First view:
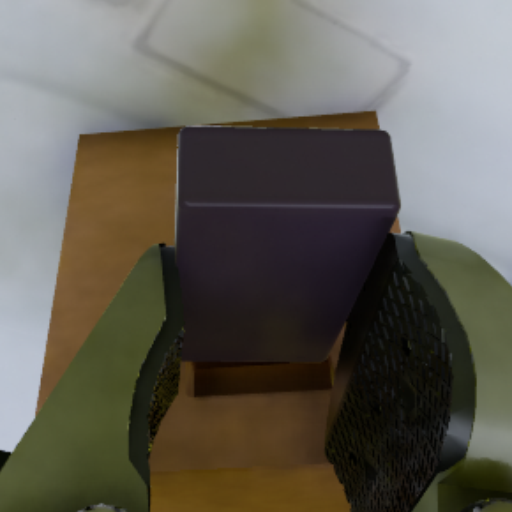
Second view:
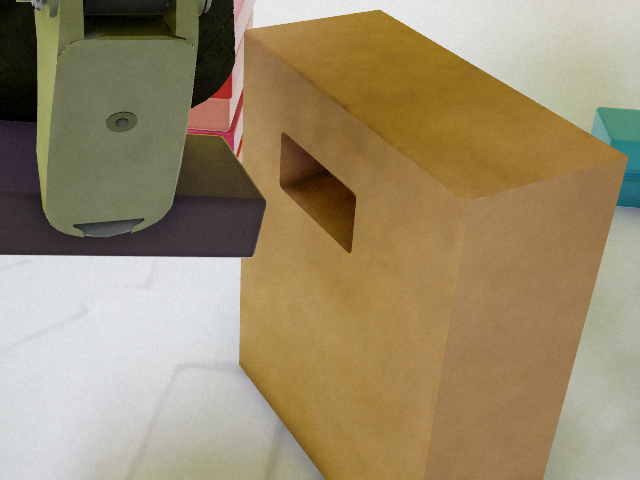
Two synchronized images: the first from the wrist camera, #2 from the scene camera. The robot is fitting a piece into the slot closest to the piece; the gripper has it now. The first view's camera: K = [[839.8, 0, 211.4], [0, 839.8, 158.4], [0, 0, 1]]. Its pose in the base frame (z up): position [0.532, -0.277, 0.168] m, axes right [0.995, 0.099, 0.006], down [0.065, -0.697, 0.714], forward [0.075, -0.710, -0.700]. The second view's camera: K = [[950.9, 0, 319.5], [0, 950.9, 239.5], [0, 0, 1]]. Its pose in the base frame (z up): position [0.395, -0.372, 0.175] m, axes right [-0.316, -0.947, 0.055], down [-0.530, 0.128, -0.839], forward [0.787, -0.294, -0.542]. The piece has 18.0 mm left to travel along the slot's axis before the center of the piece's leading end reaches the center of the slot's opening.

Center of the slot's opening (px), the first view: (258, 362)
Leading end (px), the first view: (248, 331)
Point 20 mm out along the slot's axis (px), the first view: (251, 308)
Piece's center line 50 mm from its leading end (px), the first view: (280, 200)
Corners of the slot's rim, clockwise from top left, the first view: (186, 337), (328, 329), (335, 389), (185, 397)
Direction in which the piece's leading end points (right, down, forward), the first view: [-0.05, 0.54, 0.84]
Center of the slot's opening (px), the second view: (315, 190)
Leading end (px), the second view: (239, 194)
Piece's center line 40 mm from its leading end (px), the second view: (31, 185)
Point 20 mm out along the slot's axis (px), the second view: (228, 211)
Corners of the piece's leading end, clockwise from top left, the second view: (224, 134), (270, 201), (255, 260), (213, 188)
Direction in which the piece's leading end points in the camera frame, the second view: [0.90, 0.02, 0.43]
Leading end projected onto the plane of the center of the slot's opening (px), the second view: (318, 176)
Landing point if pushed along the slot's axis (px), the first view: (255, 379)

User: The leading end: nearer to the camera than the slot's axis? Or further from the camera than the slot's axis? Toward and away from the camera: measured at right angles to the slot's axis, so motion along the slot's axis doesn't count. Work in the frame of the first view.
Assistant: Nearer

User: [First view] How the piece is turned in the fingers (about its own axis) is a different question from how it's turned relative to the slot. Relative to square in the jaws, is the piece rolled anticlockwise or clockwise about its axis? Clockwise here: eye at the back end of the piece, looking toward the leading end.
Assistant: Anticlockwise

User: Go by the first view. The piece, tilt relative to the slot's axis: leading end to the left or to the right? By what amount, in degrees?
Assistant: Left, 8°

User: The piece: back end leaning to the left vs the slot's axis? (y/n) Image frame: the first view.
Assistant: No

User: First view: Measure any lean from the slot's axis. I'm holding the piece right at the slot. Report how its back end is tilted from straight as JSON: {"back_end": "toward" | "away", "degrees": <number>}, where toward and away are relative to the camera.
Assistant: {"back_end": "toward", "degrees": 12}

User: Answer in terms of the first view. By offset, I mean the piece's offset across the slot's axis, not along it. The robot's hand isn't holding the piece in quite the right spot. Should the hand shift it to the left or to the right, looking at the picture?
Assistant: It should shift it to the right.

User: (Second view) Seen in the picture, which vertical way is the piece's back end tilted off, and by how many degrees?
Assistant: Up, 15°

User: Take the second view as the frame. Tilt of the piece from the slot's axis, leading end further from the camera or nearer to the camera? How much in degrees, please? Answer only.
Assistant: Nearer, 1°
